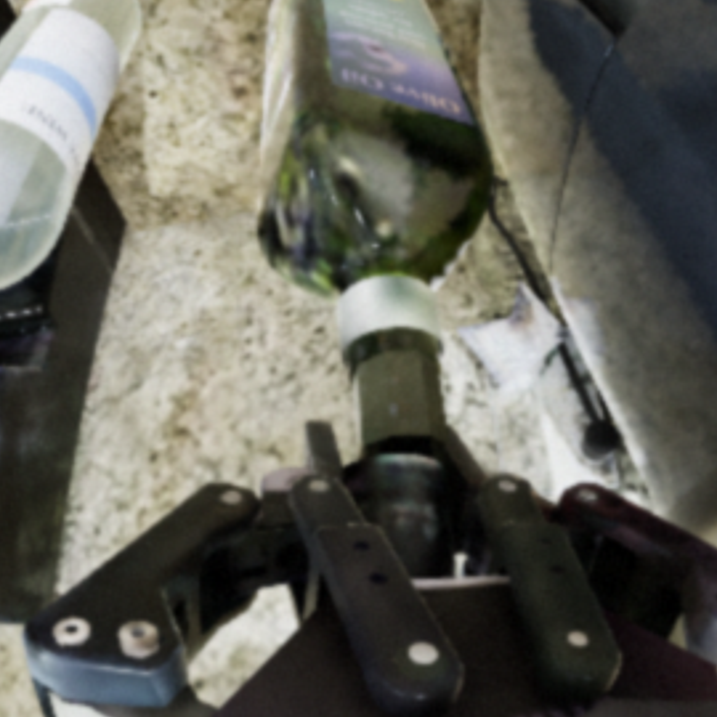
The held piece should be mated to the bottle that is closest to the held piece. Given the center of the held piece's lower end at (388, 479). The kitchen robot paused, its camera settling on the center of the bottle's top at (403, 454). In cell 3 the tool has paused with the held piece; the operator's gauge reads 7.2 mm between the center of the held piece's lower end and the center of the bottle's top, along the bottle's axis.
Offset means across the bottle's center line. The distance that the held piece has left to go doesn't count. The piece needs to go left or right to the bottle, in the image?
Right
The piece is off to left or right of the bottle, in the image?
Left
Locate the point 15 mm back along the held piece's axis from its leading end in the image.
(392, 532)
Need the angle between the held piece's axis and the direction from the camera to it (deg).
66°
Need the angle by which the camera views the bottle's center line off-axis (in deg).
67°
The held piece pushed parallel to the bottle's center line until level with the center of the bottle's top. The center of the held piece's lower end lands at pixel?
(386, 455)
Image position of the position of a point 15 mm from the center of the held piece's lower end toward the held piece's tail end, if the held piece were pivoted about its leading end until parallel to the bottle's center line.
(391, 533)
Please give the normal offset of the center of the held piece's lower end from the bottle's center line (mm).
4.7 mm
